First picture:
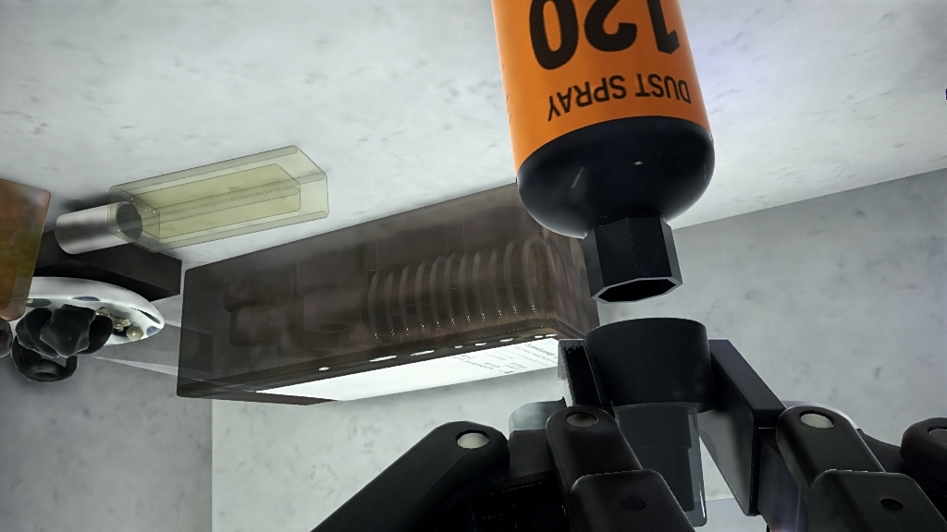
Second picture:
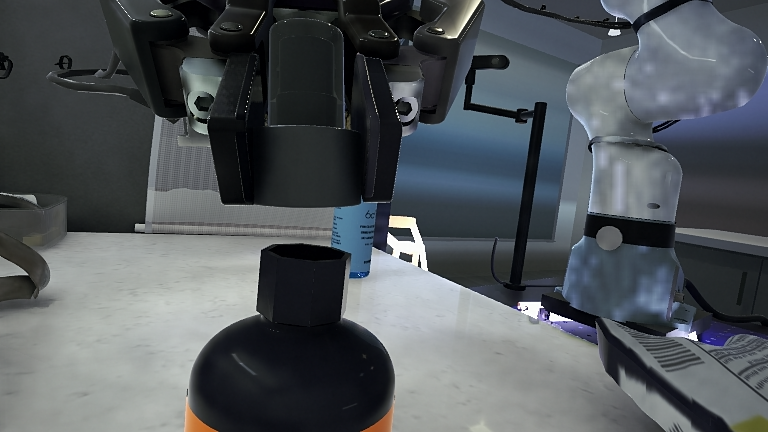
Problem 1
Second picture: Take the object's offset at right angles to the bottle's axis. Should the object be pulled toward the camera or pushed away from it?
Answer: pulled
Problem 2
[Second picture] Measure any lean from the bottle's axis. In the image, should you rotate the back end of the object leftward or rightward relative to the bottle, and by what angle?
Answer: Rightward, 5°
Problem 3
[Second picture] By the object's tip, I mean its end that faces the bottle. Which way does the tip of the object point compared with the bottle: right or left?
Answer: Right
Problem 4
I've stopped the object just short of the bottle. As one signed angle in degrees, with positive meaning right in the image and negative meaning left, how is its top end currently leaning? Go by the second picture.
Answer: -5°
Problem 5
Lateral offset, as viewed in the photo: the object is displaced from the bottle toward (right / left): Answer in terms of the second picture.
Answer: Left
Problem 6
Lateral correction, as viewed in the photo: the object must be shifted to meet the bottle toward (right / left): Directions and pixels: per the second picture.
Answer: Right
